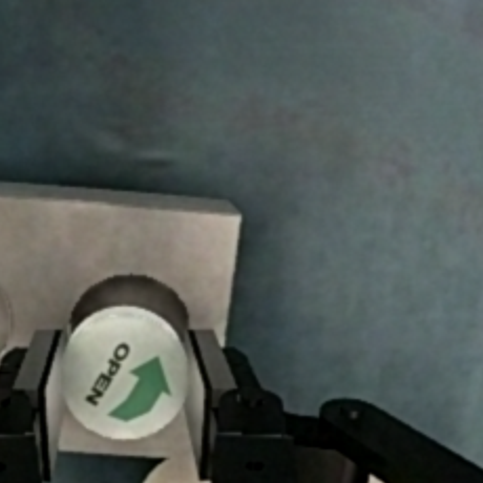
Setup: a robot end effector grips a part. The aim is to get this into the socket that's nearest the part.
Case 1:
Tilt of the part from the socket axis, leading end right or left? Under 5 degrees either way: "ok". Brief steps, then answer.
Leading end at (124, 366)
10 mm back along its center line: (124, 375)
If it were straight, that would be at (124, 383)
The difference has a component of 0.2 px right
At about 4.06 px/mm, that's 0.2 / 4.06 = 0.0 mm
Its tail end leans asin(0.0 / 10) = 0° that way
Answer: ok

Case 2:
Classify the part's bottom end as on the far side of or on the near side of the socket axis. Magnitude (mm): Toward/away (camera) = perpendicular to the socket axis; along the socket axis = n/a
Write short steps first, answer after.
Leading end at (124, 366), socket at (129, 333)
Gap along the axis ≈ 17.1 mm
Pushed straight in, it lands at (124, 342)
Its miss has a component of 8.5 px to the far side
Scale that way ≈ 3.24 px/mm
Offset = 8.5 / 3.24 = 2.6 mm
Answer: far side, 2.6 mm

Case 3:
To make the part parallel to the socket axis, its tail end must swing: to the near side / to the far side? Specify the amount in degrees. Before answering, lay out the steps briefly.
If it were straight, the part would be seen about 24° from end-on
It's seen about 12° from end-on
Its tail end leans 24 - 12 = 12° to the near side, so its leading end points to the far side
Answer: far side, 12 degrees

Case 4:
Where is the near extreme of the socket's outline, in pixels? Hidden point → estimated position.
(128, 273)

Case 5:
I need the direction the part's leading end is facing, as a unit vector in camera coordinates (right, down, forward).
[-0.04, -0.03, 1.00]

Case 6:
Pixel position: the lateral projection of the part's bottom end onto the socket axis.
(130, 357)
